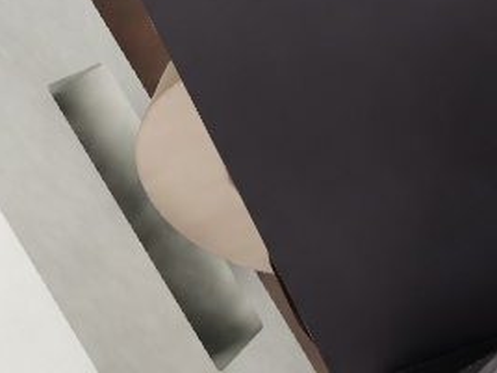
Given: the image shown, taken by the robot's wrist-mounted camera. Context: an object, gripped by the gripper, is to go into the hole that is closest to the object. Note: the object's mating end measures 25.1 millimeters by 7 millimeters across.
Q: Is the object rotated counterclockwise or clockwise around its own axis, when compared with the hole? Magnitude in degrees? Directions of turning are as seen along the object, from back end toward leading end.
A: 27° counterclockwise
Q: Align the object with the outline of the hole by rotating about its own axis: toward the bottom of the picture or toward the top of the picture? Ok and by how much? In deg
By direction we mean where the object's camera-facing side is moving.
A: 27° up
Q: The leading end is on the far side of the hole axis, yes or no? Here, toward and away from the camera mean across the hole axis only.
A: yes
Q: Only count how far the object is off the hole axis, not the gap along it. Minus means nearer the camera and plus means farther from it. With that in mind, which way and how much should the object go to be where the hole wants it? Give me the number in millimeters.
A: -2 mm
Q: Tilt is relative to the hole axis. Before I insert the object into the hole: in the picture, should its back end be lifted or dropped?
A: Lifted
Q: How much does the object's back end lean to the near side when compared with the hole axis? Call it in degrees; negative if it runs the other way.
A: 9
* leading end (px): (179, 195)
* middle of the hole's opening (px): (159, 210)
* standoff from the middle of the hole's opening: 1 mm
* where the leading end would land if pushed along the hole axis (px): (167, 202)
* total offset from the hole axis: 2 mm
